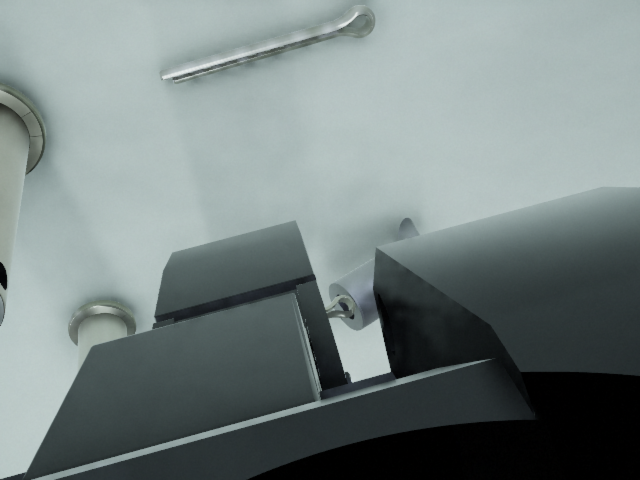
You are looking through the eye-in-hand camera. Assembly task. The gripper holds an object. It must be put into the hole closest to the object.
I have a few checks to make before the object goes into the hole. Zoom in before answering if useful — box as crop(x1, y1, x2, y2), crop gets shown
crop(300, 250, 400, 350)
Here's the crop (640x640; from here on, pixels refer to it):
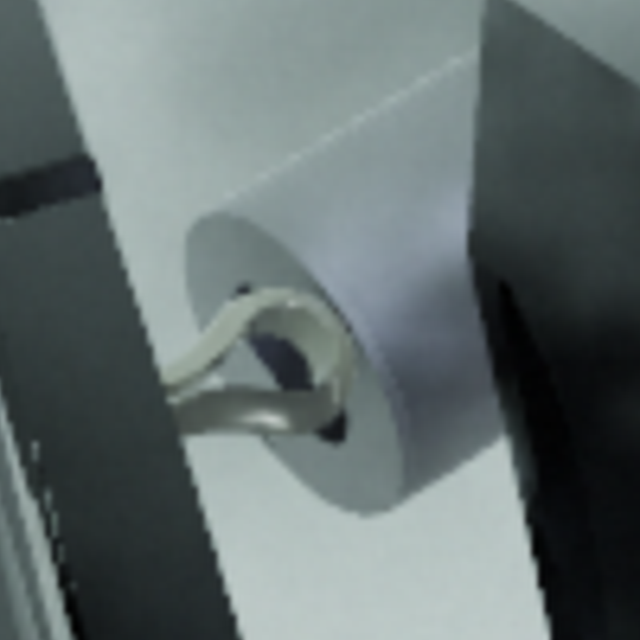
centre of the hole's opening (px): (290, 364)
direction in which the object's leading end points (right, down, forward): [0.87, -0.28, 0.39]
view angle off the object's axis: 65.9 degrees
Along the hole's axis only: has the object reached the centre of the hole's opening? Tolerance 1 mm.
yes
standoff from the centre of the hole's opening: 0.0001 m
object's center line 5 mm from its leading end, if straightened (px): (252, 396)
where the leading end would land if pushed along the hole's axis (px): (347, 337)
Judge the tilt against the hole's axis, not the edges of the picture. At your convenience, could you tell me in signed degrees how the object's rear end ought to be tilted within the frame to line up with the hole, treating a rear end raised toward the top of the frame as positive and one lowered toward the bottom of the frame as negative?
-10.5°
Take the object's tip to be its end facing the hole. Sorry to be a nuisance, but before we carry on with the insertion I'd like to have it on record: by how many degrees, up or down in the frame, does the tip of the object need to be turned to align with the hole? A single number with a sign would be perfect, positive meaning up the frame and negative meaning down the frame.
+10.5°
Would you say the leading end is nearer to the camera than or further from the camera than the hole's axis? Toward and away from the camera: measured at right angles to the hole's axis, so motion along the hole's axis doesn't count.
nearer
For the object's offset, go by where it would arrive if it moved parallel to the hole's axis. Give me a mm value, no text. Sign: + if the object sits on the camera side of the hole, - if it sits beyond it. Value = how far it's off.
6.6
